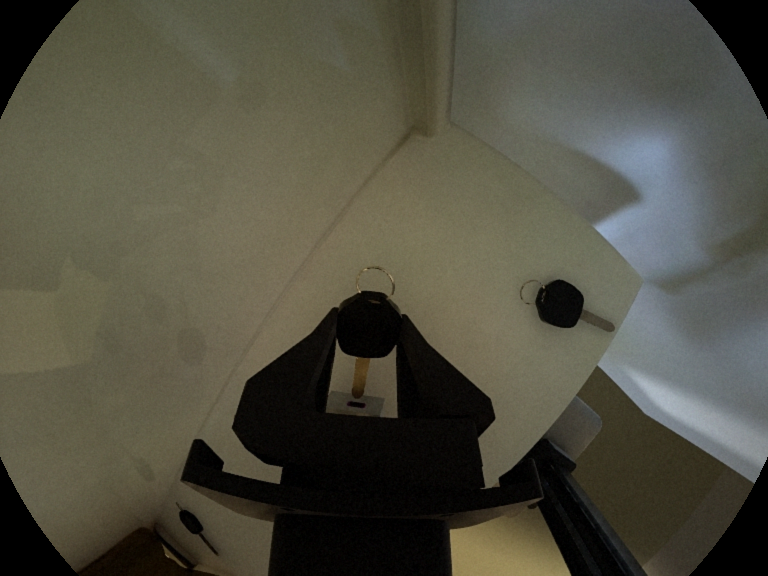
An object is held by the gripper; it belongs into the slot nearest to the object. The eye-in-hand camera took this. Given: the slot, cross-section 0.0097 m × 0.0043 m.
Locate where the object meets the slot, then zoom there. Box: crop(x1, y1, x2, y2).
crop(320, 340, 420, 440)
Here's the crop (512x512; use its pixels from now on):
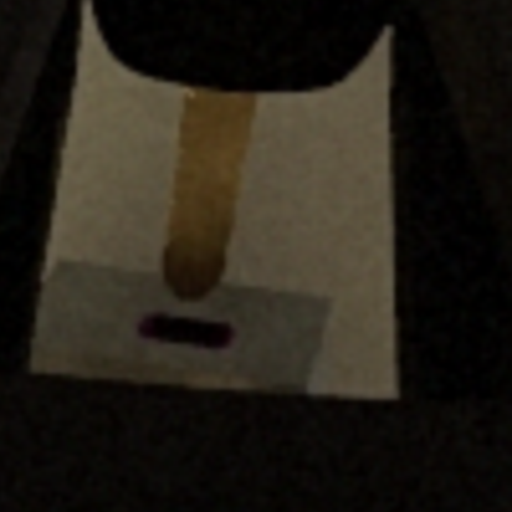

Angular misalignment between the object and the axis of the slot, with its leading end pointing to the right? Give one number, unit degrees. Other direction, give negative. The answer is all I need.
-6.8

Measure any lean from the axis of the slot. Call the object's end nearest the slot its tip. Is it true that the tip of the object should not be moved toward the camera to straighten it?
No

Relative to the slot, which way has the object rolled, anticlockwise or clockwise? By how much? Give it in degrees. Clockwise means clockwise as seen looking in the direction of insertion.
Unclear from this view: probably between 3.0° clockwise and 28.0° anticlockwise. I'd look again from closer, or from another side.
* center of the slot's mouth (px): (185, 331)
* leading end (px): (188, 296)
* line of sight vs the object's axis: 40.4°
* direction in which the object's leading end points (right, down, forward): [-0.16, 0.87, 0.46]
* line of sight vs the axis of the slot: 50.5°
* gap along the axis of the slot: 3.9 mm
